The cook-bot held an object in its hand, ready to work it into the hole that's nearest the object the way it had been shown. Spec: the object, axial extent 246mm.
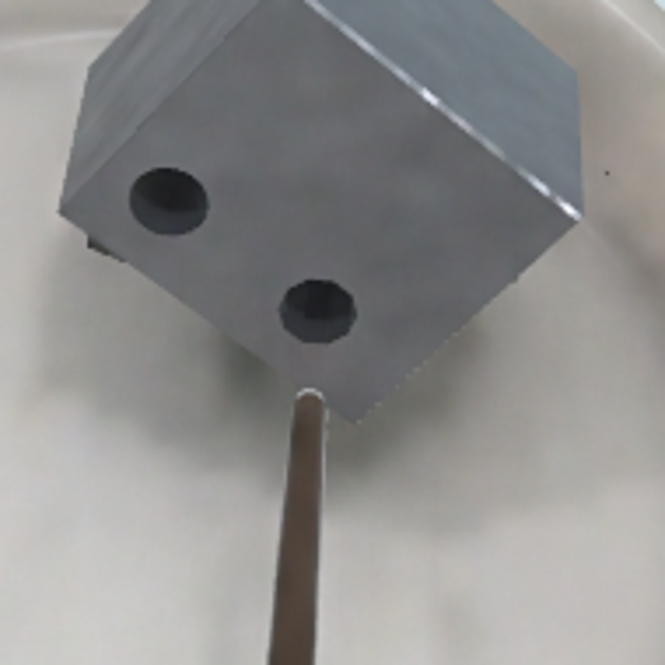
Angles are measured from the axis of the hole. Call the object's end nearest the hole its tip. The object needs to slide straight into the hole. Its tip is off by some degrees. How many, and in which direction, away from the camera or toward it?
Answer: 3.1 degrees, toward the camera.

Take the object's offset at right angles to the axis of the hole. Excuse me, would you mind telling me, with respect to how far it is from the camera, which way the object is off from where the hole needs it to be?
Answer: Too near the camera
